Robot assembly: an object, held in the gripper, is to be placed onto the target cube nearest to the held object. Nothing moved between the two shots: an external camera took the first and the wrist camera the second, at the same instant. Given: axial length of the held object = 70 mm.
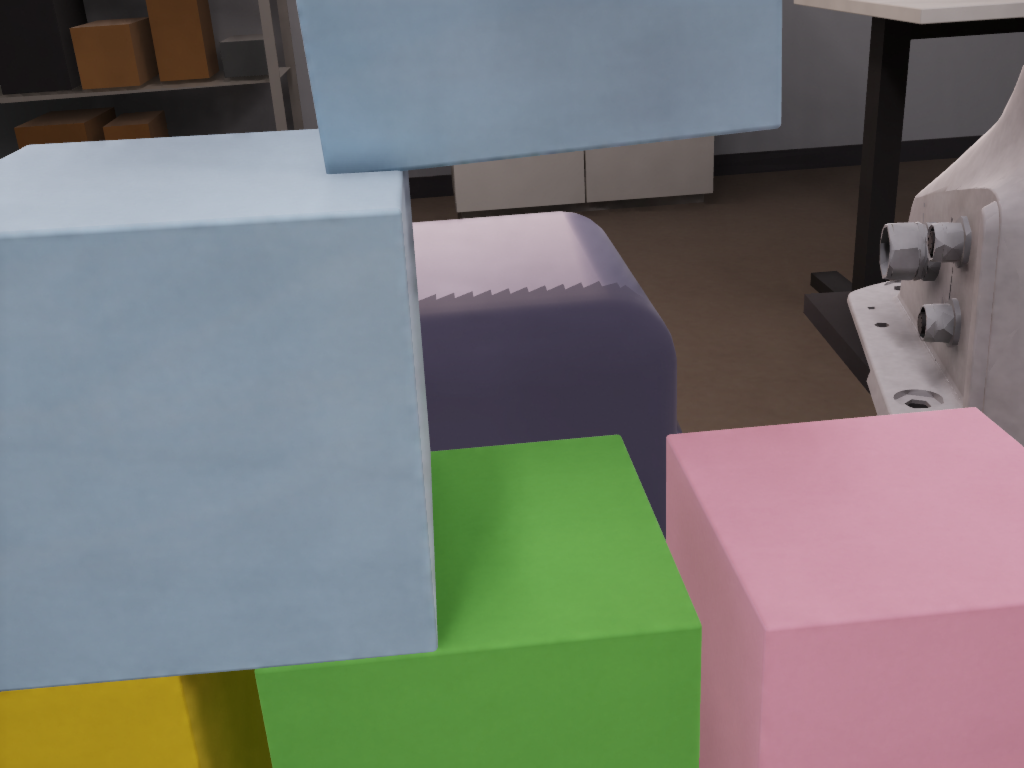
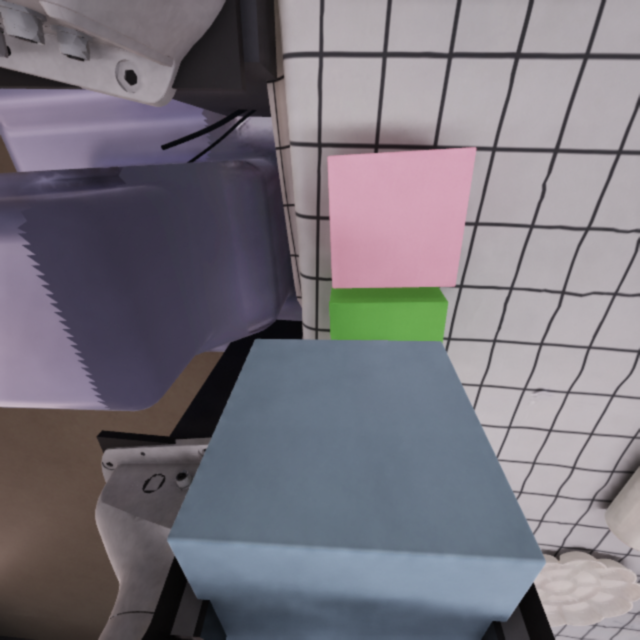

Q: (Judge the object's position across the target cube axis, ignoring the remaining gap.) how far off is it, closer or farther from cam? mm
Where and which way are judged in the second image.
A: closer, 6.0 mm
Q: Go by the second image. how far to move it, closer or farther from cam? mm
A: farther, 6.0 mm
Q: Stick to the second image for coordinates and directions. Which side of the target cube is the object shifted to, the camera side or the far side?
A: The camera side, 6.0 mm.
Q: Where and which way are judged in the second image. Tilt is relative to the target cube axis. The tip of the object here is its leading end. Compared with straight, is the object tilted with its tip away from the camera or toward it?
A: It's tilted with its tip toward the camera.
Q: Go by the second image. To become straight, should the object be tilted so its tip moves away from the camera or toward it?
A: It should be tilted so its tip moves away from the camera.
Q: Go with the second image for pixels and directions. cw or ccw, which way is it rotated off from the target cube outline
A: cw
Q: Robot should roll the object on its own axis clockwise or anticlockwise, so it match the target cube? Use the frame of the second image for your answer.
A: anticlockwise
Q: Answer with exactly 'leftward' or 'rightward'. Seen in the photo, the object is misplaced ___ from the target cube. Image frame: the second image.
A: leftward
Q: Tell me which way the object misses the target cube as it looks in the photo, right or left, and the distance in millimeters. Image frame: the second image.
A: Left, 23.6 millimeters
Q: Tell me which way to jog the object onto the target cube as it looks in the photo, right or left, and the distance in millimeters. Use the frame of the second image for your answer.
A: Right, 23.6 millimeters
